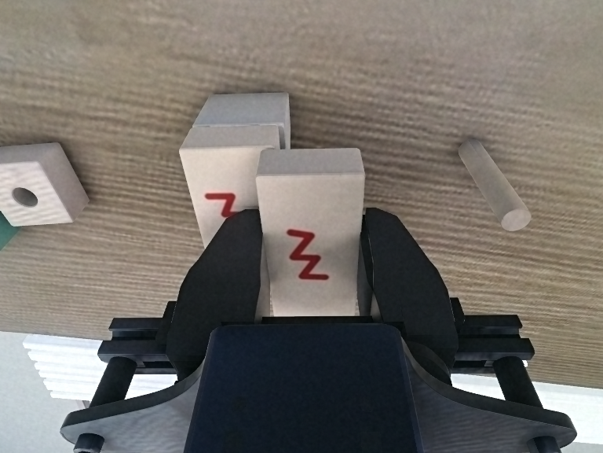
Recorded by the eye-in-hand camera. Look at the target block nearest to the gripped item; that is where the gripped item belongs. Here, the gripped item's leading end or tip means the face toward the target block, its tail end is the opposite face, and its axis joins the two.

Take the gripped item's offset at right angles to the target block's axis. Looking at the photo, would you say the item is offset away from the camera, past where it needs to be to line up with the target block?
No
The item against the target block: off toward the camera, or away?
toward the camera
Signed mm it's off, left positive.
-24 mm
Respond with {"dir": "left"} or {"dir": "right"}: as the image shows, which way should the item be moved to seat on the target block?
{"dir": "left"}
